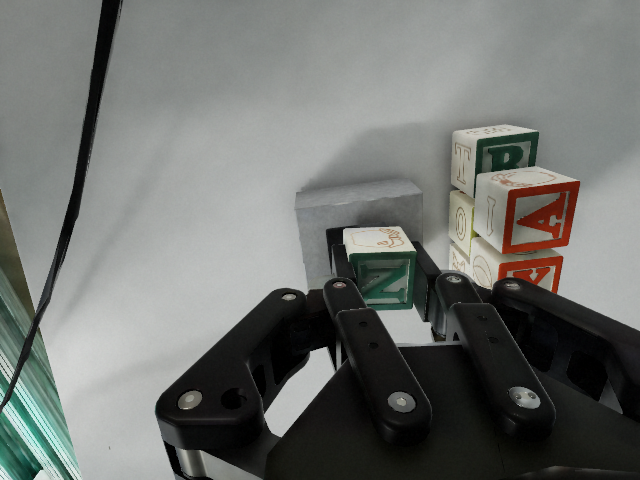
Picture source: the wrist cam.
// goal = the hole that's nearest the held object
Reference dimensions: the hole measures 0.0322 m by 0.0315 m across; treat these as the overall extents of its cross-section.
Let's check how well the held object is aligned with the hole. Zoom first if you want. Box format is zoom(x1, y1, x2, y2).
zoom(290, 170, 430, 310)
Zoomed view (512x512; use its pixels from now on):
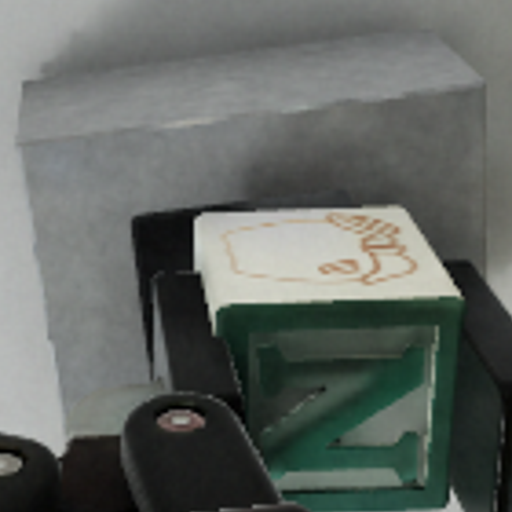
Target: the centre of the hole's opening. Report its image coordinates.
(248, 302)
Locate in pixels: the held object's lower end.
(297, 304)
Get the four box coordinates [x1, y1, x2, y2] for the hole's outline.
[129, 186, 361, 410]
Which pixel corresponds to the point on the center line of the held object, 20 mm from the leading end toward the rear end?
(322, 373)
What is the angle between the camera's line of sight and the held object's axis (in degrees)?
28
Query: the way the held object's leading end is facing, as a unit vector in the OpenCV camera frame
[-0.03, -0.40, 0.92]
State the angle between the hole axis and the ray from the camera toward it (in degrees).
27
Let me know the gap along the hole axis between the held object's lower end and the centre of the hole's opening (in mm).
5
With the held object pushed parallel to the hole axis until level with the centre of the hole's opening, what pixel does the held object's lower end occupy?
(291, 288)
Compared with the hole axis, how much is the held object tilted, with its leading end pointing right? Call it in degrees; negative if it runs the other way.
0
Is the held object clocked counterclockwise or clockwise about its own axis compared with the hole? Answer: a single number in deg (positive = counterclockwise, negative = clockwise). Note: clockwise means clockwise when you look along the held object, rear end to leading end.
-5
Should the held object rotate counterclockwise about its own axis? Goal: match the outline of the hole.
Yes
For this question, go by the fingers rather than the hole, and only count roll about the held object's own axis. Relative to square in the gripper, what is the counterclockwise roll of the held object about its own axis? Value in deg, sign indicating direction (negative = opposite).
0
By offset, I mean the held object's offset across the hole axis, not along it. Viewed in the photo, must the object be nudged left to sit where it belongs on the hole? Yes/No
Yes
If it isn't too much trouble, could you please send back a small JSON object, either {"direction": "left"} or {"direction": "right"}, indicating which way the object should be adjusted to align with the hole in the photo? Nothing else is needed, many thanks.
{"direction": "left"}
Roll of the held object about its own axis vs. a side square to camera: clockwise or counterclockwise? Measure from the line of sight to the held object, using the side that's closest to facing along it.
Clockwise
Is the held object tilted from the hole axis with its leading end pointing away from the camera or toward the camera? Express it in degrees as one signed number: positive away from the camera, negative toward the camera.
0
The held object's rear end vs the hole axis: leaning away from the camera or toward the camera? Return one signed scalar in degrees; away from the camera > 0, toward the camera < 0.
0
